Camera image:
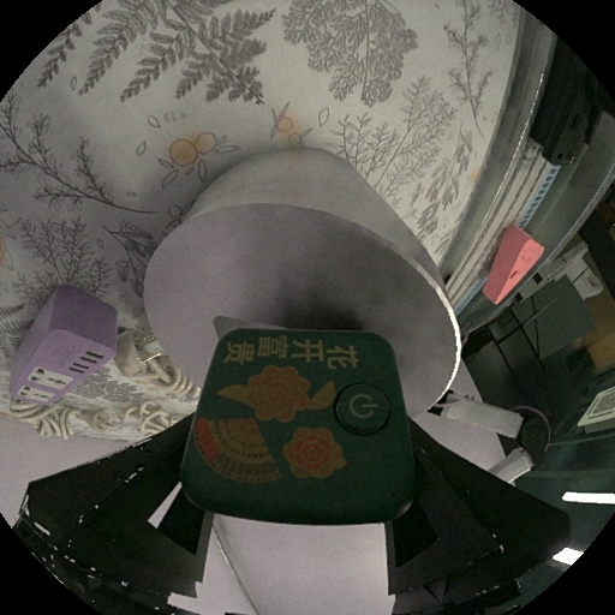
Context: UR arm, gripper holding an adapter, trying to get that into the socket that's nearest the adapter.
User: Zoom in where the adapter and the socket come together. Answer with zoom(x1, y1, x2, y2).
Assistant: zoom(170, 220, 530, 580)
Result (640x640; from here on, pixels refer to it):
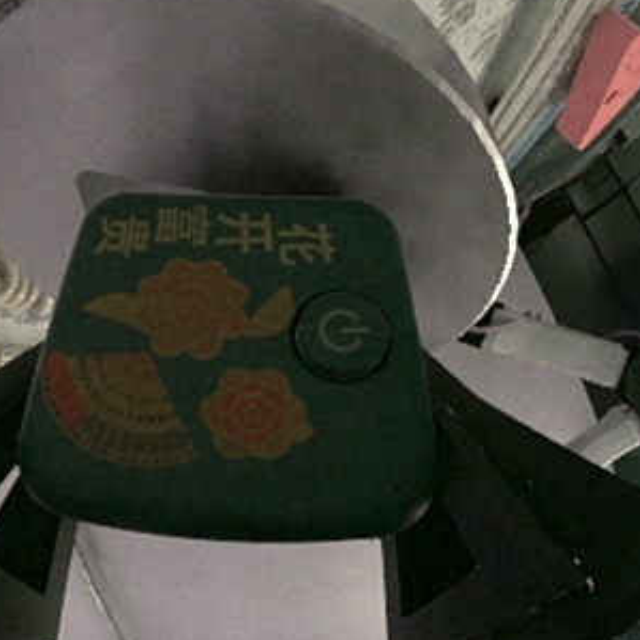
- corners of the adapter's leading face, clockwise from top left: (109, 184), (373, 192), (330, 323), (154, 316)
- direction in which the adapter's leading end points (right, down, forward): [0.04, -0.68, 0.73]
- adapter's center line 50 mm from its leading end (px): (228, 497)

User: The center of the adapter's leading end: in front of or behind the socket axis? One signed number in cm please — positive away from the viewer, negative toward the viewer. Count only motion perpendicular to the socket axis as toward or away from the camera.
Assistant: -1.3

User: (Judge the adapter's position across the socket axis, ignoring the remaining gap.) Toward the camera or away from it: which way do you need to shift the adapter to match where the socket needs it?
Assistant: Away
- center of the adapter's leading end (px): (241, 270)

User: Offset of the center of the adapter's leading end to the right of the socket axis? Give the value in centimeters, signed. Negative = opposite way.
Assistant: 0.9

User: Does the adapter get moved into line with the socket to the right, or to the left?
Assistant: left
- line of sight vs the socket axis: 58.0 degrees
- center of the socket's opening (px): (202, 270)
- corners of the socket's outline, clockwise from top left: (70, 167), (338, 212), (303, 341), (119, 302)
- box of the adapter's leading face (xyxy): [109, 184, 373, 323]

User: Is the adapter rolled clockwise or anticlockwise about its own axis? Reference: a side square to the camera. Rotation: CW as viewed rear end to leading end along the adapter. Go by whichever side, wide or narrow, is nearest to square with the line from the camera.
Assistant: anticlockwise
